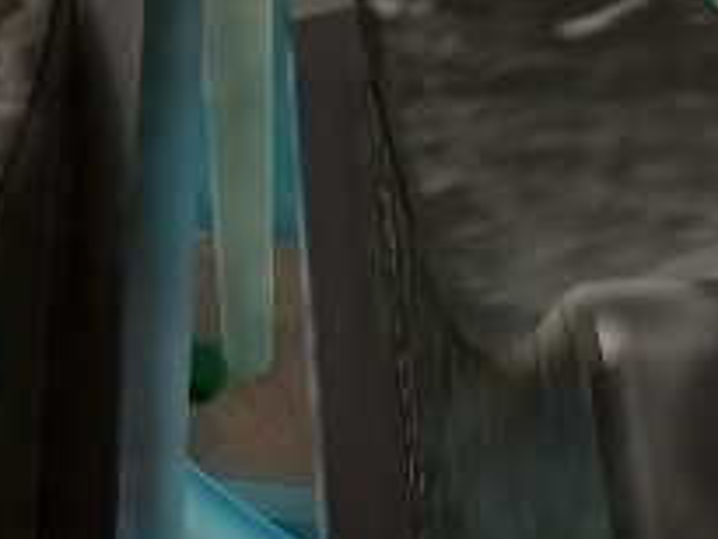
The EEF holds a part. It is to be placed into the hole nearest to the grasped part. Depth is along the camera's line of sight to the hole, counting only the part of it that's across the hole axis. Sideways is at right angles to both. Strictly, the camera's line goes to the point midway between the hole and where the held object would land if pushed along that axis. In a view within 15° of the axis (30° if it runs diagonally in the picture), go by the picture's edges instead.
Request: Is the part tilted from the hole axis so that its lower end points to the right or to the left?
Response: right

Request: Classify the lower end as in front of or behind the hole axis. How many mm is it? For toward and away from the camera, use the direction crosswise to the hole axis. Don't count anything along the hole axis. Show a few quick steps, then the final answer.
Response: Lower end at (248, 355), hole at (196, 373)
Gap along the axis ≈ 5.7 mm
Pushed straight in, it lands at (242, 368)
Its miss has a component of 22.5 px away from the viewer
Scale that way ≈ 8.43 px/mm
Offset = 22.5 / 8.43 = 2.7 mm
Final answer: behind, 2.7 mm

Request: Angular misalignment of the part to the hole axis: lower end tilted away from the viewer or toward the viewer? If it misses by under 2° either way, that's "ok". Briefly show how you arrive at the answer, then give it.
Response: If it were straight, the part would be seen about 17° from end-on
It's seen about 13° from end-on
Its upper end leans 17 - 13 = 4° toward the viewer, so its lower end points away from the viewer
Final answer: away

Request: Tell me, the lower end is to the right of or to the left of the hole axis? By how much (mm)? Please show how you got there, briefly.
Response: Lower end at (248, 355), hole at (196, 373)
Gap along the axis ≈ 5.7 mm
Pushed straight in, it lands at (242, 368)
Its miss has a component of 40.6 px to the right
Scale that way ≈ 8.56 px/mm
Offset = 40.6 / 8.56 = 4.7 mm
Final answer: right, 4.7 mm
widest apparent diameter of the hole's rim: 60 px
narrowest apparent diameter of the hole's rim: 58 px
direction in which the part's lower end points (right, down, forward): [0.01, 0.47, 0.88]
